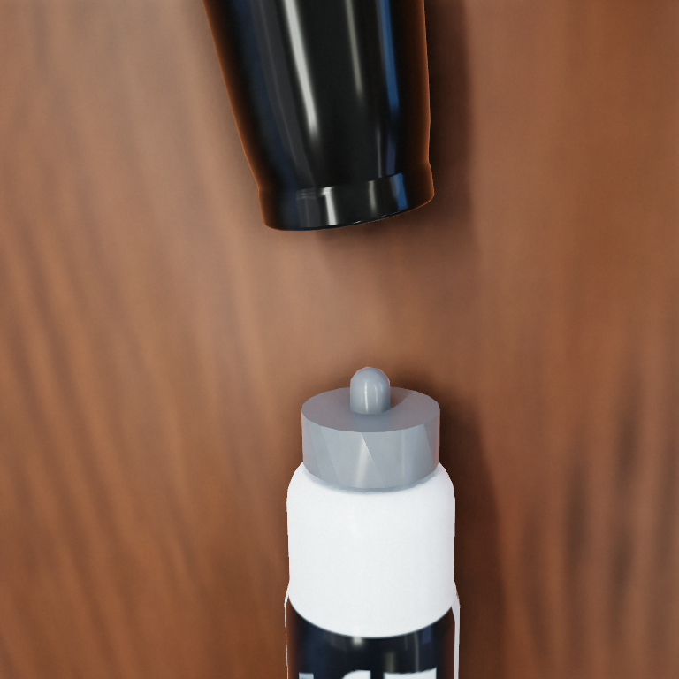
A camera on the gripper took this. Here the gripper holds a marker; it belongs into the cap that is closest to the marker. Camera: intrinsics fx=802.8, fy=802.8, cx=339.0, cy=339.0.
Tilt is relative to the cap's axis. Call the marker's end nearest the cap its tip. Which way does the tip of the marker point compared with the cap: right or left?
Right
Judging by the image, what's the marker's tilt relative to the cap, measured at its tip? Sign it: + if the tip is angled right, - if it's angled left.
8°
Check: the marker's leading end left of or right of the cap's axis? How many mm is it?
left, 0.4 mm
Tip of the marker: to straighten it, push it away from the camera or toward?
Toward
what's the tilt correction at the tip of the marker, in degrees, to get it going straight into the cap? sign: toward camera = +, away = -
+5°
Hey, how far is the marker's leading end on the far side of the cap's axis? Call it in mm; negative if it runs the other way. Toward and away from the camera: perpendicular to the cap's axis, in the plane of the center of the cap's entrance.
-1.5
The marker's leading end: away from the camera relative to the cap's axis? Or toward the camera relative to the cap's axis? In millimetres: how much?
toward, 1.5 mm
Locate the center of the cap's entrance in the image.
x=348, y=209
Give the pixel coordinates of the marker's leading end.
x=369, y=367
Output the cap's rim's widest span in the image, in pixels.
155 px
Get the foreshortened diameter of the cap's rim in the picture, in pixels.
28 px
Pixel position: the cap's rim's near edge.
x=351, y=225
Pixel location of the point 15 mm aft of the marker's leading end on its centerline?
x=371, y=514
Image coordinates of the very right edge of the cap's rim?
x=426, y=196
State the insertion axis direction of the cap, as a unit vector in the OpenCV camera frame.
[-0.16, -0.93, -0.33]
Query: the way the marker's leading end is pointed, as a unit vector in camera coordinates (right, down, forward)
[-0.02, -0.97, -0.26]
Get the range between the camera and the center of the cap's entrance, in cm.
7.2 cm
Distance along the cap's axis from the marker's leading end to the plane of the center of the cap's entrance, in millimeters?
14.7 mm
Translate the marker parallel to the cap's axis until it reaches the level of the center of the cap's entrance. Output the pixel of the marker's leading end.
x=344, y=213
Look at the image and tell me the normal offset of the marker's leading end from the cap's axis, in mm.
1.6 mm
